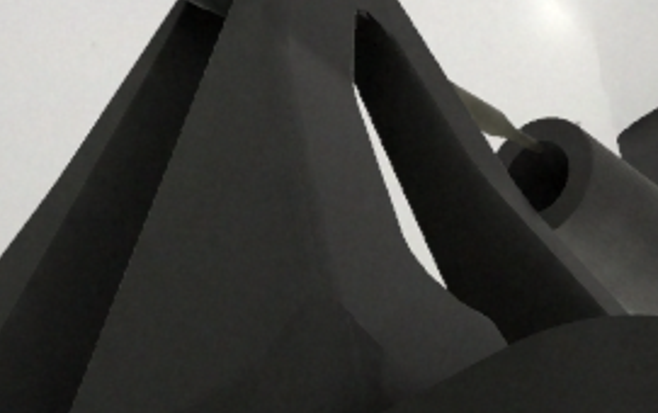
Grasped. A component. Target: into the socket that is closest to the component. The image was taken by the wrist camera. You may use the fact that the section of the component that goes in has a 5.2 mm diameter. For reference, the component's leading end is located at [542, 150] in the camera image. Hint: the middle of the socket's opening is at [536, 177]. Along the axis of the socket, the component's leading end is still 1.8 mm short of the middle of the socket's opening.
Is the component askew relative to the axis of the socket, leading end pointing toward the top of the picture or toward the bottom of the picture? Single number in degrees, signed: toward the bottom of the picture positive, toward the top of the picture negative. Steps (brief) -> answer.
Leading end at [542, 150]
10 mm back along its center line: [502, 127]
If it were straight, that would be at [500, 121]
The difference has a component of 4.5 px toward the bottom of the picture
At about 7.57 px/mm, that's 4.5 / 7.57 = 0.6 mm
Its rear end leans asin(0.6 / 10) = 3° that way, so its leading end points toward the top of the picture
So: -3
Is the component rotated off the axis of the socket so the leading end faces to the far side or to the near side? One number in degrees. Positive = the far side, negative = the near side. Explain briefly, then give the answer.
If it were straight, the component would be seen about 42° from end-on
It's seen about 37° from end-on
Its rear end leans 42 - 37 = 5° to the near side, so its leading end points to the far side
So: 5
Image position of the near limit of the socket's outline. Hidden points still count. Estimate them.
[560, 194]
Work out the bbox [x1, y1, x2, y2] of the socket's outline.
[504, 141, 569, 214]
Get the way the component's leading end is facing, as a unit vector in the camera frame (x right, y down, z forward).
[0.59, 0.42, 0.69]
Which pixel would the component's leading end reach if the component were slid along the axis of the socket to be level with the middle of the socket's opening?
[549, 156]
